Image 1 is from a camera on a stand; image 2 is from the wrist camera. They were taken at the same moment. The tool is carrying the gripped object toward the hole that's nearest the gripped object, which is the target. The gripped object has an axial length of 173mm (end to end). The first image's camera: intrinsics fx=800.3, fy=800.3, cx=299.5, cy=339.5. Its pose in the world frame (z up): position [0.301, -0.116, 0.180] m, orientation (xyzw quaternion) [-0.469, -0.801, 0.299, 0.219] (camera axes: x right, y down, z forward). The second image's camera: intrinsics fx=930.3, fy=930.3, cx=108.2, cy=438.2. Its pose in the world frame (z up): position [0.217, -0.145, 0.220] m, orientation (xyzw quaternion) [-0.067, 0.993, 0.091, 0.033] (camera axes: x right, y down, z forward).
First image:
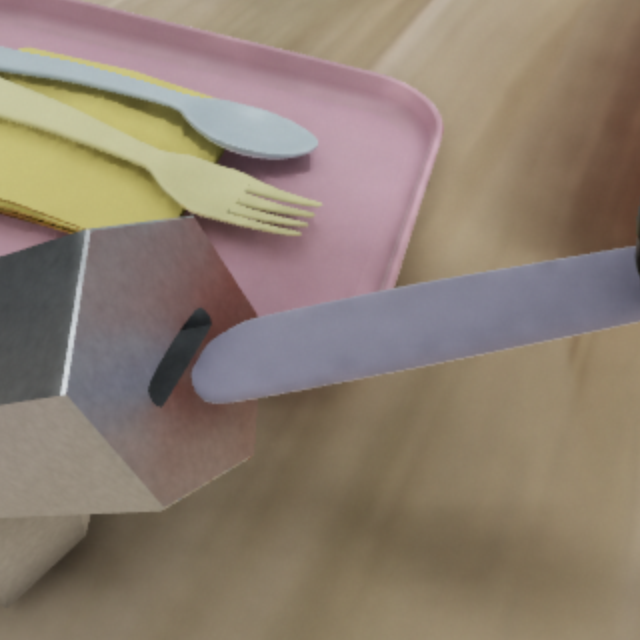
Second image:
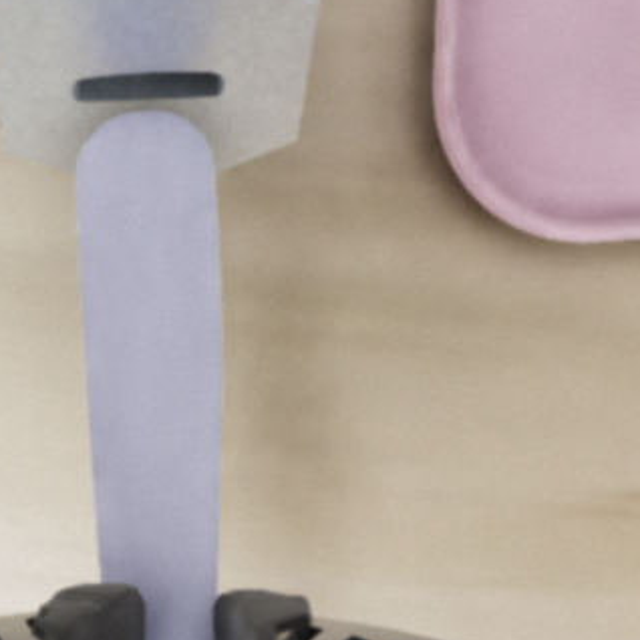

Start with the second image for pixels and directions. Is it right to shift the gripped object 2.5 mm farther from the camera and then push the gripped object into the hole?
Not yet. That move goes the wrong way. Shift the gripped object 2.5 mm closer to the camera. Then slide it straight in.
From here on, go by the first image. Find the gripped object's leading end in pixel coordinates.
(200, 362)
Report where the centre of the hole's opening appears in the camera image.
(180, 353)
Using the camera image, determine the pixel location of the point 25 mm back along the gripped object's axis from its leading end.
(324, 341)
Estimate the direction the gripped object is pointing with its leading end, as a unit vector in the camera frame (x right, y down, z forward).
[-0.83, 0.15, 0.54]
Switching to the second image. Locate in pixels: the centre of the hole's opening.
(147, 86)
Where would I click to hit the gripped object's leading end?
(146, 114)
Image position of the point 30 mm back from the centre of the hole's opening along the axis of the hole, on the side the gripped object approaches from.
(148, 260)
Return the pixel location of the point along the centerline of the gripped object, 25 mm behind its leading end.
(146, 257)
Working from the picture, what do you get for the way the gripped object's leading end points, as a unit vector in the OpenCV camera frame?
[0.01, -0.92, 0.39]
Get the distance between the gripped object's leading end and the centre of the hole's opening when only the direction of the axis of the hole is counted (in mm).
2.9
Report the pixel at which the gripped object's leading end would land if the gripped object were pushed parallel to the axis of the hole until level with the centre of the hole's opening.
(146, 98)
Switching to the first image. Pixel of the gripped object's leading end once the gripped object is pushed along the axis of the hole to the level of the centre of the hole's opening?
(187, 364)
